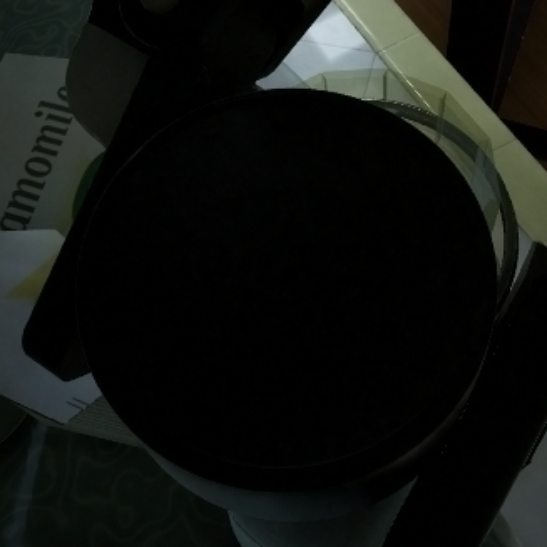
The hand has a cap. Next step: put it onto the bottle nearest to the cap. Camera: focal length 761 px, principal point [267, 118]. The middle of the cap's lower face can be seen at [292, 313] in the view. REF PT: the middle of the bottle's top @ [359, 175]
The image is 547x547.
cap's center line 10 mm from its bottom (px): [284, 280]
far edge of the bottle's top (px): [341, 68]
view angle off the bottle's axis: 28.9°
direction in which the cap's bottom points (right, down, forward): [0.10, 0.54, 0.83]
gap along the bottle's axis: 5 mm
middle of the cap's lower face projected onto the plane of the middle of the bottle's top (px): [296, 327]
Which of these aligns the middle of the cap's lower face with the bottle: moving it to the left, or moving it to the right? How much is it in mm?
10 mm right
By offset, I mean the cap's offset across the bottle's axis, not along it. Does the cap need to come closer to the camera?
No.
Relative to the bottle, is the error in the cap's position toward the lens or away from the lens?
Toward the lens
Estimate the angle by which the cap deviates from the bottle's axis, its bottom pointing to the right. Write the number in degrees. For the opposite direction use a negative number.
-1.2
